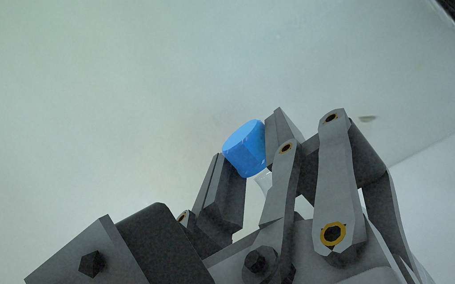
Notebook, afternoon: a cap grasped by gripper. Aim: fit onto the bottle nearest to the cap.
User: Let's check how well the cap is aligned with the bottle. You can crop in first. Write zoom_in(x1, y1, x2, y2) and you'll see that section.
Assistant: zoom_in(210, 130, 310, 230)
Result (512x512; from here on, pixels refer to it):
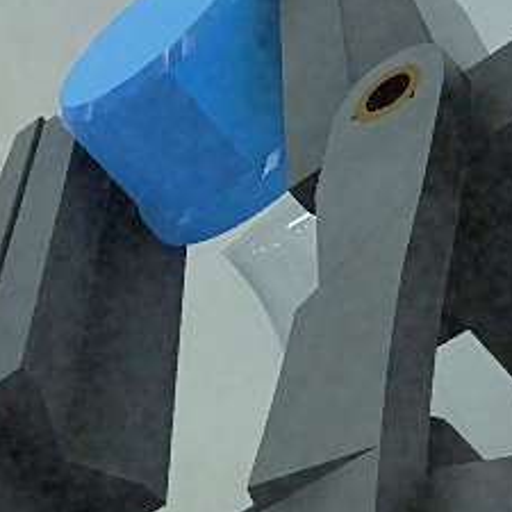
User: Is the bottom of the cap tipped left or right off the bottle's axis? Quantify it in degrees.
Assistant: right, 3 degrees
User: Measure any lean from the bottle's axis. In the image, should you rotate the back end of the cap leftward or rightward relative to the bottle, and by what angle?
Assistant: Rightward, 3°
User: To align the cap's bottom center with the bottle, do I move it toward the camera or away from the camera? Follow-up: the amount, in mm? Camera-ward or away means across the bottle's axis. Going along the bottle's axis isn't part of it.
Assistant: away, 4.8 mm
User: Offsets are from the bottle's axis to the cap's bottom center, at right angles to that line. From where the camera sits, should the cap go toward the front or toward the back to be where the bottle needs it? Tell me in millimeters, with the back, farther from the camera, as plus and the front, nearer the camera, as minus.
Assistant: +4.8 mm
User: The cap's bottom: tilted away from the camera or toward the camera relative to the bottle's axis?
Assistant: away
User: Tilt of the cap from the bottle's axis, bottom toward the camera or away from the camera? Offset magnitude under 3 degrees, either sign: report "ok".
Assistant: away
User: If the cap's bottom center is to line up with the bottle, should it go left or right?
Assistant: right
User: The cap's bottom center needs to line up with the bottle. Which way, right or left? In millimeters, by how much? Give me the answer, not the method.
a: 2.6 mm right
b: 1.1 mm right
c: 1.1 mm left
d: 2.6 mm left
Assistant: b
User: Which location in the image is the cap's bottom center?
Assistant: (257, 147)
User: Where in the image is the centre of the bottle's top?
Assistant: (301, 188)
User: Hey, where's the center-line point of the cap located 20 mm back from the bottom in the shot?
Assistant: (152, 29)
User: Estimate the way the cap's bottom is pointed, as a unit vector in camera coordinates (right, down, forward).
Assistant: [0.66, 0.72, 0.24]
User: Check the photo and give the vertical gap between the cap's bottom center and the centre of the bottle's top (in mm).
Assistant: 8.6 mm
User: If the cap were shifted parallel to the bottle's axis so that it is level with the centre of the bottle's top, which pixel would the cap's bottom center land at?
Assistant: (300, 202)
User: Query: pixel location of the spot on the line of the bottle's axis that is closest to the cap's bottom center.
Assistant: (259, 135)
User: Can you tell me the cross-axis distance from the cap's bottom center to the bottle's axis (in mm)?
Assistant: 4.9 mm
